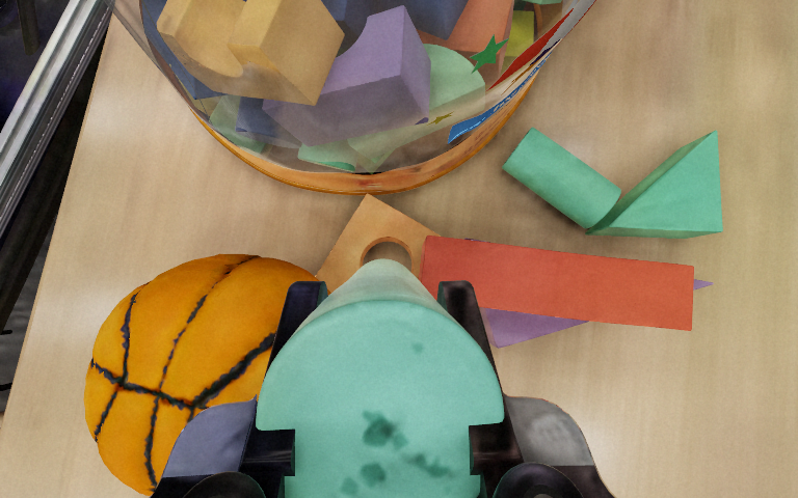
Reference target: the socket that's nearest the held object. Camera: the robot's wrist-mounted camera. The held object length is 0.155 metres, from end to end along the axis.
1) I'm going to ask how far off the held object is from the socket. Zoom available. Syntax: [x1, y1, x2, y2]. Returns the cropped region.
[250, 160, 460, 370]
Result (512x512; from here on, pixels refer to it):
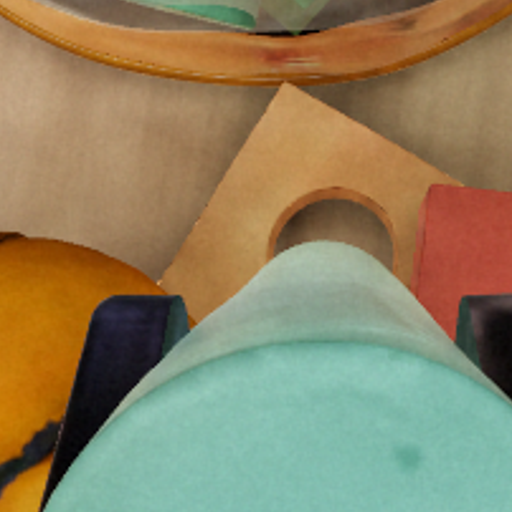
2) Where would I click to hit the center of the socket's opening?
[333, 255]
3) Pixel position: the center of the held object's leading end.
[324, 322]
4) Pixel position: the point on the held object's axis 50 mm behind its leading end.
[323, 356]
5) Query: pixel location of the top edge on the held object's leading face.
[325, 240]
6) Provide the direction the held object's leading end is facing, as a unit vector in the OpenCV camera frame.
[-0.04, -0.01, 1.00]
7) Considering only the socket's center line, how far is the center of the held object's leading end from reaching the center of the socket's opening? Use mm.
Hard to tell when looking along the axis: probably 43 to 71 mm. A side view would help.
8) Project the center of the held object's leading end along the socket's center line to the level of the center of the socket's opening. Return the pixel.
[330, 322]
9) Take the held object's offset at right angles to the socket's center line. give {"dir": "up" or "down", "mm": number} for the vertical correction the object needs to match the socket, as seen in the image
{"dir": "up", "mm": 18.9}
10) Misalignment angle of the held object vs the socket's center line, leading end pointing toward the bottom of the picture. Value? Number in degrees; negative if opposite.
-7
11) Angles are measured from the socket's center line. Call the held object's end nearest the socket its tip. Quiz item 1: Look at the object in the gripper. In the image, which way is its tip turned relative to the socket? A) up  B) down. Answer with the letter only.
A
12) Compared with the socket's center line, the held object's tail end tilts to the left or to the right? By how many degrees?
Right, 2°
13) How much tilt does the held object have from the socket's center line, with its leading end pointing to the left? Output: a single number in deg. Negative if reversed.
2
